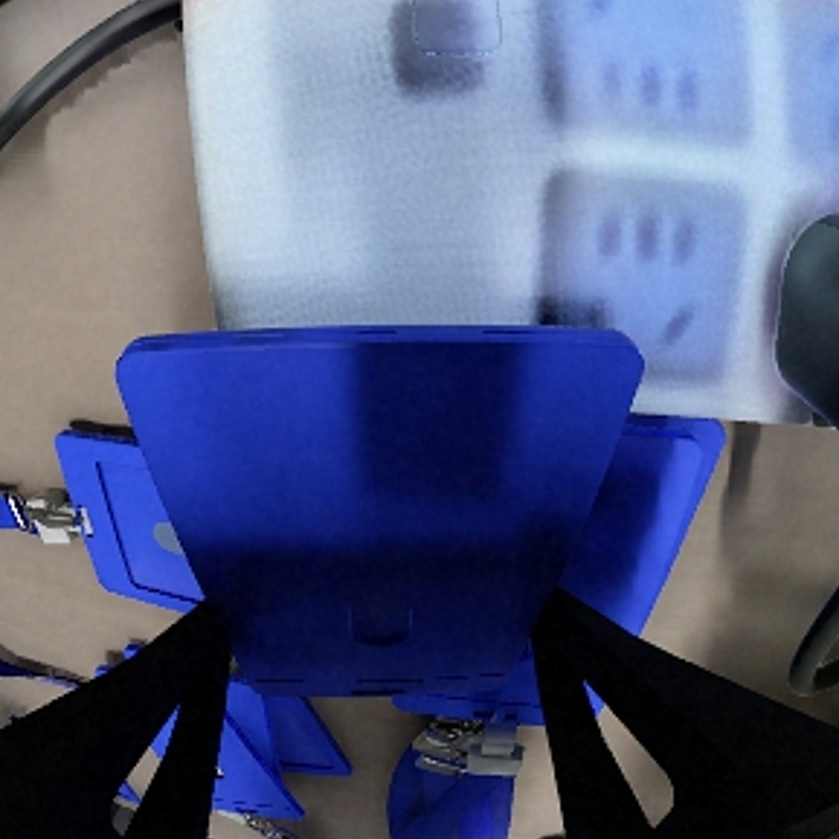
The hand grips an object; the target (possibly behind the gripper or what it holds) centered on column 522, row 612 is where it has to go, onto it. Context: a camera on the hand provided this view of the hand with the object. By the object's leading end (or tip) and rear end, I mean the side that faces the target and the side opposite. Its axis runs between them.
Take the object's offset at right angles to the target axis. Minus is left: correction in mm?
32.5 mm
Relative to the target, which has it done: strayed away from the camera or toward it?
toward
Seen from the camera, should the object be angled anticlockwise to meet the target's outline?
Yes
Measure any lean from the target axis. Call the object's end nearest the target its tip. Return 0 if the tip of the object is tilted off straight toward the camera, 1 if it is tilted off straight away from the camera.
0
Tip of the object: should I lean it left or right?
Right.
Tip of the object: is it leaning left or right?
Left.
